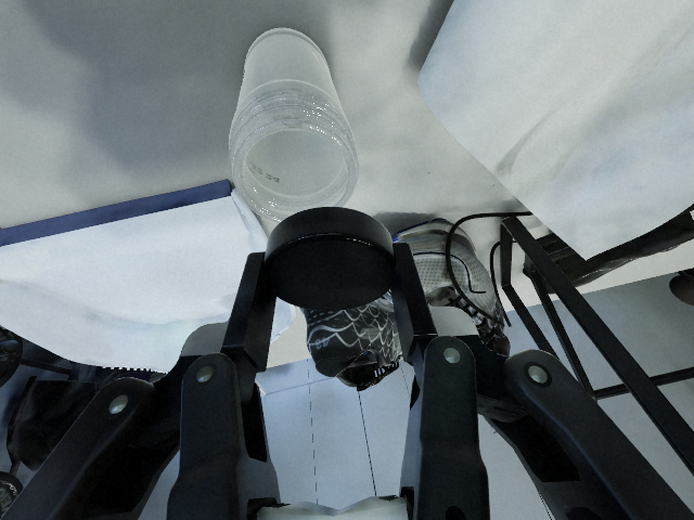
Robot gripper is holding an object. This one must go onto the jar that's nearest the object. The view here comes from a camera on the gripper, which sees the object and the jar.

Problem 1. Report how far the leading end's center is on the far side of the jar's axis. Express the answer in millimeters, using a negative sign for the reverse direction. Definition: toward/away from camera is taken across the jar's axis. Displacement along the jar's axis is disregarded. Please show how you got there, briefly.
Leading end at [330, 254], jar at [297, 183]
Gap along the axis ≈ 13.3 mm
Pushed straight on, it lands at [326, 230]
Its miss has a component of 49.8 px further from the camera
Scale that way ≈ 1.96 px/mm
Offset = 49.8 / 1.96 = 25.4 mm
So: 25.4

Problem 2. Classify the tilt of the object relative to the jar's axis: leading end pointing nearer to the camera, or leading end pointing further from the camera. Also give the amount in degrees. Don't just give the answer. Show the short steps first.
If it were straight, the object would be seen about 51° from end-on
It's seen about 51° from end-on
Its back end leans 51 - 51 = 0°
So: 0°

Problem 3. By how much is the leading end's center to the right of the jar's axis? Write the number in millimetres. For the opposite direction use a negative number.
8.8

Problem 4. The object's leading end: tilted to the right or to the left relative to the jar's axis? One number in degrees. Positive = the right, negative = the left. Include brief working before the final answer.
Leading end at [330, 254]
10 mm back along its center line: [331, 274]
If it were straight, that would be at [334, 274]
The difference has a component of 3.1 px to the left
At about 2.64 px/mm, that's 3.1 / 2.64 = 1.2 mm
Its back end leans asin(1.2 / 10) = 7° that way, so its leading end points to the right
So: 7
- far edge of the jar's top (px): [305, 227]
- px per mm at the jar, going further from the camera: 2.4
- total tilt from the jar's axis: 7°
